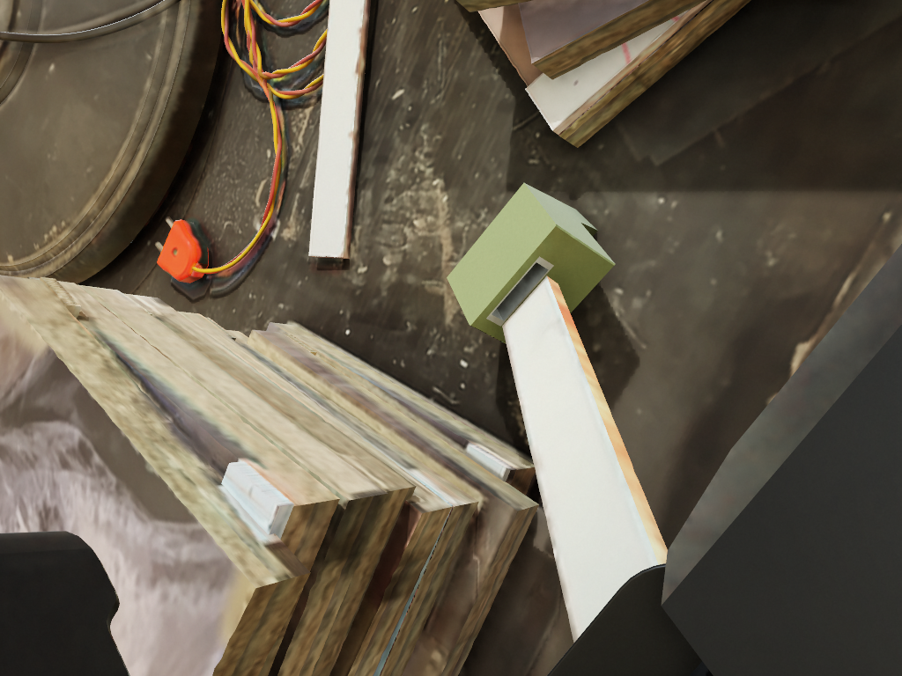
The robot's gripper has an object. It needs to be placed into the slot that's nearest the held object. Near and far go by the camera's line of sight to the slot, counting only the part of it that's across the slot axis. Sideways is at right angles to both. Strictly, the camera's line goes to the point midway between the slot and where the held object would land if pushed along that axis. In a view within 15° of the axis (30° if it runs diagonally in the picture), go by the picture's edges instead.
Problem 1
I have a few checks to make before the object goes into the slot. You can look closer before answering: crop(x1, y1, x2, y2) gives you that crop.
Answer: crop(430, 210, 720, 500)
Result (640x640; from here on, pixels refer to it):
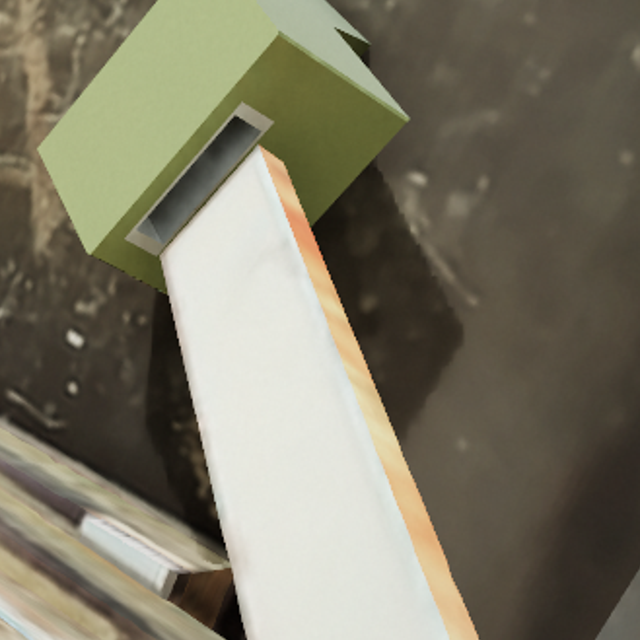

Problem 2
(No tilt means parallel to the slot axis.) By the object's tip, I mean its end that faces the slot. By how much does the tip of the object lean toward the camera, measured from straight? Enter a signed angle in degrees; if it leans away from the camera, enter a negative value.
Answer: -14°

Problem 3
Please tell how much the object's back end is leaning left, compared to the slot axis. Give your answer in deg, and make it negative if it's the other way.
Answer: 6

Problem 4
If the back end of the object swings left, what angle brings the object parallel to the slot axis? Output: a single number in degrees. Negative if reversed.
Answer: -6
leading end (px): (220, 209)
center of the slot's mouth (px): (198, 181)
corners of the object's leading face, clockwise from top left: (258, 144), (283, 162), (184, 271), (159, 255)
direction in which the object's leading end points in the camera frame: [-0.05, -0.49, 0.87]
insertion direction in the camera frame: [-0.26, -0.59, 0.76]
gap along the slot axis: 10 mm
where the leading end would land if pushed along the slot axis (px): (202, 179)
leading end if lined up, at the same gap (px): (216, 211)
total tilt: 15°
